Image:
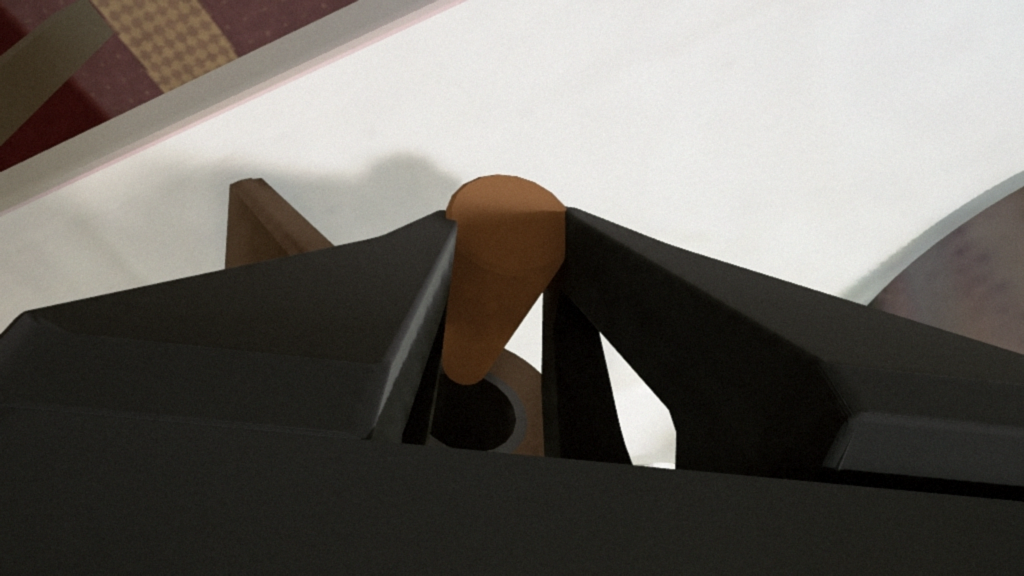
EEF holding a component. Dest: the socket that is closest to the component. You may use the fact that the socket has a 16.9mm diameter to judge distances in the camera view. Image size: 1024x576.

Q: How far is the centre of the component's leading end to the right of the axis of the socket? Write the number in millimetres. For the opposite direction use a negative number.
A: -2.7

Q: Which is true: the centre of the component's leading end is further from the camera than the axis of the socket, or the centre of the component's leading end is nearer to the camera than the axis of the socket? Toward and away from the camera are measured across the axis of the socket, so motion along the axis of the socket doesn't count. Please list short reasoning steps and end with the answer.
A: Leading end at (464, 368), socket at (466, 410)
Gap along the axis ≈ 1.3 mm
Pushed straight in, it lands at (462, 373)
Its miss has a component of 33.5 px further from the camera
Scale that way ≈ 4.24 px/mm
Offset = 33.5 / 4.24 = 7.9 mm
Answer: further

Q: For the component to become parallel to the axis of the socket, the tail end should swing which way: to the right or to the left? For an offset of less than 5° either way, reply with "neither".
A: neither

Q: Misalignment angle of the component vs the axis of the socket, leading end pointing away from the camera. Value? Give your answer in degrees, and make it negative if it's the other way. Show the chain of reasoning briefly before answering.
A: If it were straight, the component would be seen about 46° from end-on
It's seen about 30° from end-on
Its tail end leans 46 - 30 = 16° nearer to the camera, so its leading end points further from the camera
Answer: 16

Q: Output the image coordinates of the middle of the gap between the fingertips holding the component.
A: (501, 248)

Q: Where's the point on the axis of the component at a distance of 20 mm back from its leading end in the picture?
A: (484, 304)

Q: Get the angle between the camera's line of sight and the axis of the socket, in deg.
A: 43

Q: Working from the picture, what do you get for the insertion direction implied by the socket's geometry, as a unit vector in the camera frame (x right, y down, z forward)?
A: [-0.27, 0.75, 0.60]
